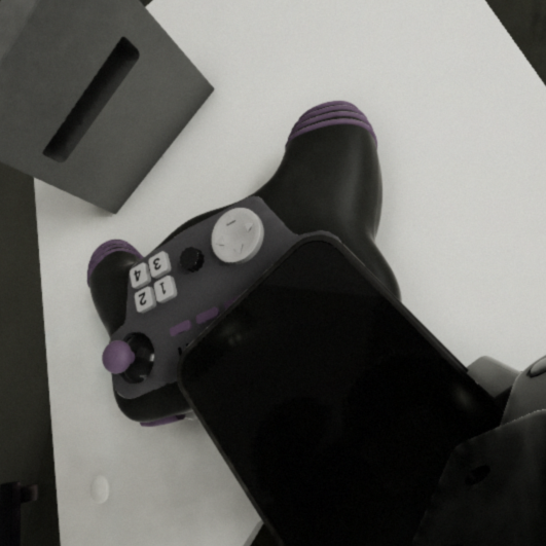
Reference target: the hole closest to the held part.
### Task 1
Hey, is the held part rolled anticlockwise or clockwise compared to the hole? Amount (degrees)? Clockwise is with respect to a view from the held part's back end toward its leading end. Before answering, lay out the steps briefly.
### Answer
Across its leading end, its midline runs from (182, 356) to (309, 235)
Matched to the hole, that would run from (183, 356) to (308, 234)
So it's rolled about 1° clockwise
So: Clockwise, 1 degree
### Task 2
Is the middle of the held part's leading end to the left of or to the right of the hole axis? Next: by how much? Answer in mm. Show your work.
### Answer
Leading end at (242, 299), hole at (90, 104)
Gap along the axis ≈ 139.0 mm
Pushed straight in, it lands at (85, 100)
Its miss has a component of 3.2 px to the left
Scale that way ≈ 2.04 px/mm
Offset = 3.2 / 2.04 = 1.6 mm
So: Left, 1.6 mm
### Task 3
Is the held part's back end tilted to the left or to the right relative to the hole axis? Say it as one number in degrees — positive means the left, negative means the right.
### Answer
-2
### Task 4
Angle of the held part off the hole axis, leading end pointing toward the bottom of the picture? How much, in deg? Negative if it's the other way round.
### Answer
-6
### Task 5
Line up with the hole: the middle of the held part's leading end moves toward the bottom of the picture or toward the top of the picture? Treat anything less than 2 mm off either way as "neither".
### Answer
Down
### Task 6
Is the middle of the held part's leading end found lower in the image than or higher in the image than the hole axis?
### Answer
Higher
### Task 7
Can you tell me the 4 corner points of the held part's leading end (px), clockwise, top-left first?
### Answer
(173, 357), (305, 231), (313, 239), (190, 356)
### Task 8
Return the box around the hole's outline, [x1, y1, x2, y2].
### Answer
[41, 34, 142, 164]
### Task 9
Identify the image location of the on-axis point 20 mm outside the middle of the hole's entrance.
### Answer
(106, 124)
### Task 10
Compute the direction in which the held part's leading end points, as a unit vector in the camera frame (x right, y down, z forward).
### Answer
[-0.58, -0.73, 0.36]
